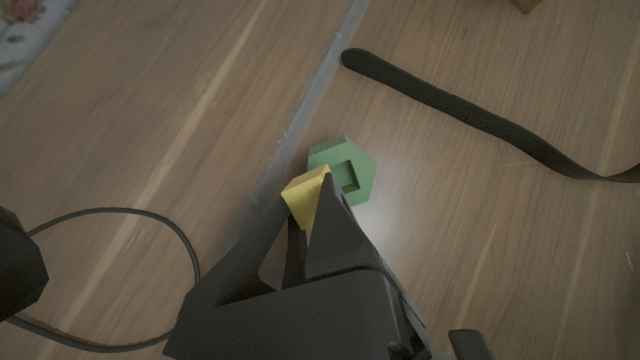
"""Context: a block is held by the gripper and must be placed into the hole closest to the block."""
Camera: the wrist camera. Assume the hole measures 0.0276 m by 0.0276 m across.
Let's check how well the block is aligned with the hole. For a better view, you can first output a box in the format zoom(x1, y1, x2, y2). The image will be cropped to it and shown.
zoom(270, 100, 410, 240)
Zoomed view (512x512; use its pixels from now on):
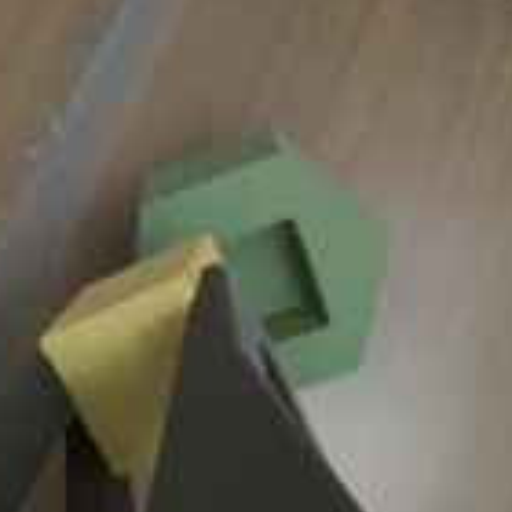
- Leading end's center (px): (177, 322)
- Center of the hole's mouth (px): (253, 292)
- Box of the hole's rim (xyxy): [173, 215, 332, 364]
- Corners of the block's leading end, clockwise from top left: (83, 287), (208, 229), (273, 356), (148, 406)
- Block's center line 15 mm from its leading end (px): (161, 353)
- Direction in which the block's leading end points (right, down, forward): [0.17, -0.32, 0.93]
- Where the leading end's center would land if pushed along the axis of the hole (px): (180, 261)
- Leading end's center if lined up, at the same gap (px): (264, 358)
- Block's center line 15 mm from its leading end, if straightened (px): (175, 360)
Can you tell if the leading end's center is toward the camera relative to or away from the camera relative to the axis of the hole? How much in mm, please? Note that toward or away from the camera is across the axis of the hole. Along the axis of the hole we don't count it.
8.6 mm toward
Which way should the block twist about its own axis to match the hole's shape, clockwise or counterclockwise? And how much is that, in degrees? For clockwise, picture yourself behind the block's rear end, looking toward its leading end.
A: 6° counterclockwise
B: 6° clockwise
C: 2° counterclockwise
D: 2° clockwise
B
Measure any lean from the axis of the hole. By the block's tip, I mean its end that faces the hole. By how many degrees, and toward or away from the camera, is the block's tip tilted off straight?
5 degrees, away from the camera.
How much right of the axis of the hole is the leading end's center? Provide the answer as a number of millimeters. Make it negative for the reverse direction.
-15.7
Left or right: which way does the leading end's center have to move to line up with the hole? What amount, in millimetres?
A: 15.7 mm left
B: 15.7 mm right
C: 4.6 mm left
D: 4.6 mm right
B
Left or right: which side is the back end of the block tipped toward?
Left
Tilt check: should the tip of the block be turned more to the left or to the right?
left
